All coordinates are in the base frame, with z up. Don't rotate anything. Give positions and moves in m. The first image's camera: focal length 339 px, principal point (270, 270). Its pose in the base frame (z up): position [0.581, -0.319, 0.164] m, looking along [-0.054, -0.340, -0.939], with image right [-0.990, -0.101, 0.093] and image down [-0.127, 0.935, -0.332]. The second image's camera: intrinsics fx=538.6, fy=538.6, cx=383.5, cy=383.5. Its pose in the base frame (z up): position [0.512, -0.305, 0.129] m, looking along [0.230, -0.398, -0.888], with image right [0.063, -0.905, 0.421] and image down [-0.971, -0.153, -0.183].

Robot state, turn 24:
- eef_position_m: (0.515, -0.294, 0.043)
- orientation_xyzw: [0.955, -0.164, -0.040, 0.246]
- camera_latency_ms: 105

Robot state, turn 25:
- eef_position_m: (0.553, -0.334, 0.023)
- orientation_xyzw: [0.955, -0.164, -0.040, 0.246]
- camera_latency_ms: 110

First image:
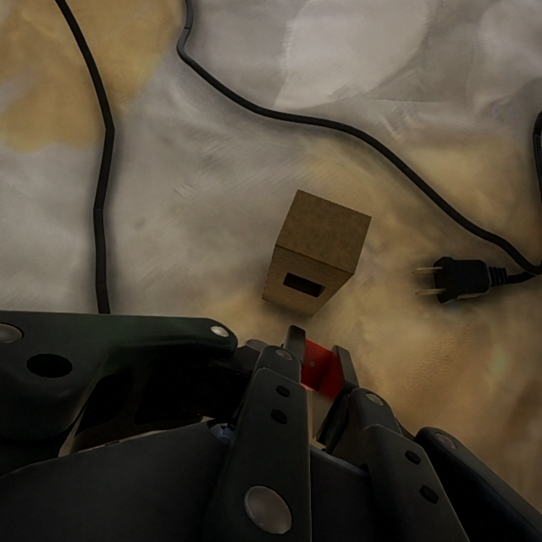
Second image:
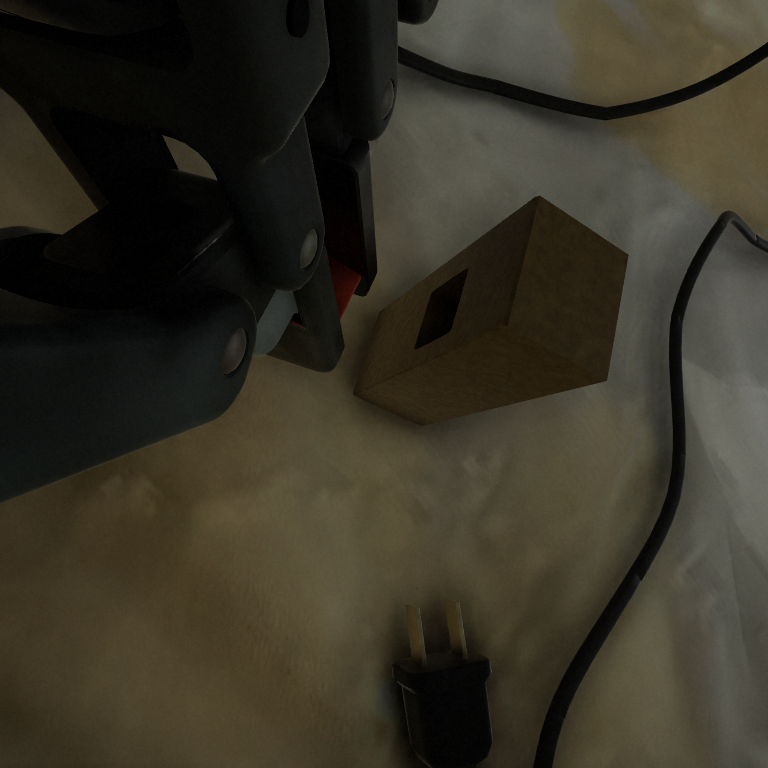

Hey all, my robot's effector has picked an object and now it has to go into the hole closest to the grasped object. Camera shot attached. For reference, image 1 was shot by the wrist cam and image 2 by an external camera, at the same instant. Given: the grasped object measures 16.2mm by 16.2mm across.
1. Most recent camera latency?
110 ms

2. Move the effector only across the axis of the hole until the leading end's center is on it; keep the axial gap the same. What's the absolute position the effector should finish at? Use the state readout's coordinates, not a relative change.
(0.564, -0.337, 0.023)
